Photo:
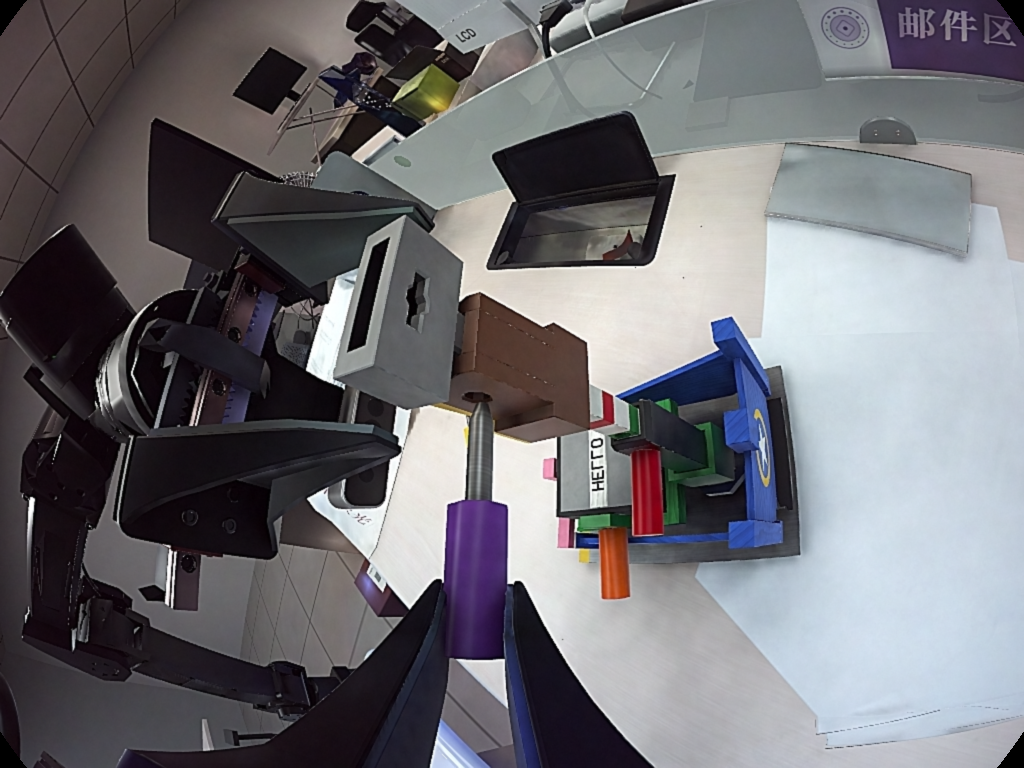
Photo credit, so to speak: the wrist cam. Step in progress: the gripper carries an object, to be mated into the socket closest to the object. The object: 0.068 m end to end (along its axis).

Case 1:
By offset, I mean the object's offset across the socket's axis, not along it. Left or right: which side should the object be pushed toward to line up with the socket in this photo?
left
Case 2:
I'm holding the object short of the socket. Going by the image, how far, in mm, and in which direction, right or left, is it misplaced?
2 mm, right
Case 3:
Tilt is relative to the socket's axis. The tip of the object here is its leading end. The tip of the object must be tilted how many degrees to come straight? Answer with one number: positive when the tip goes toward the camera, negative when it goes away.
+9°
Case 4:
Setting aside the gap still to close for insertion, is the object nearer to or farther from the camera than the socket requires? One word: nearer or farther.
nearer
